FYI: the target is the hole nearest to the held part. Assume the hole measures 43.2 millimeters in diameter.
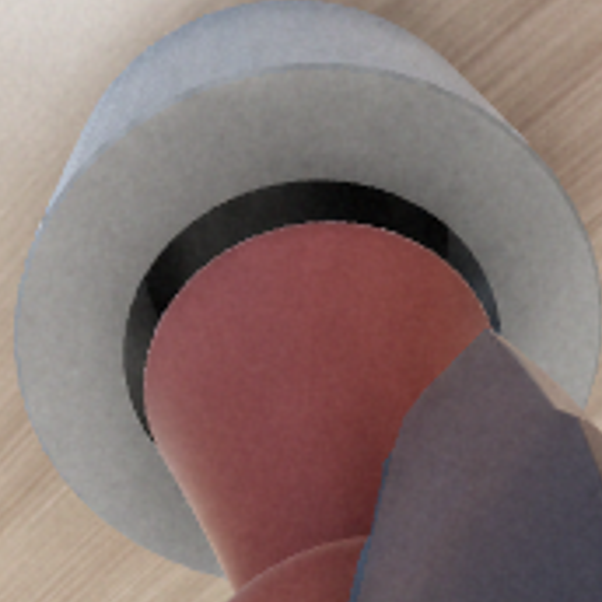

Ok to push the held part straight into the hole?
Yes. It's lined up and straight, so slide it straight in.
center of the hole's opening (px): (314, 360)
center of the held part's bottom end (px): (321, 379)
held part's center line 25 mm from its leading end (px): (350, 514)
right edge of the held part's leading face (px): (491, 351)
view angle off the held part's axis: 30.1°
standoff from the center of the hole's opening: 4.1 mm
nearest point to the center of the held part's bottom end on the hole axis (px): (317, 378)
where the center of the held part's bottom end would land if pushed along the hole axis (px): (318, 362)
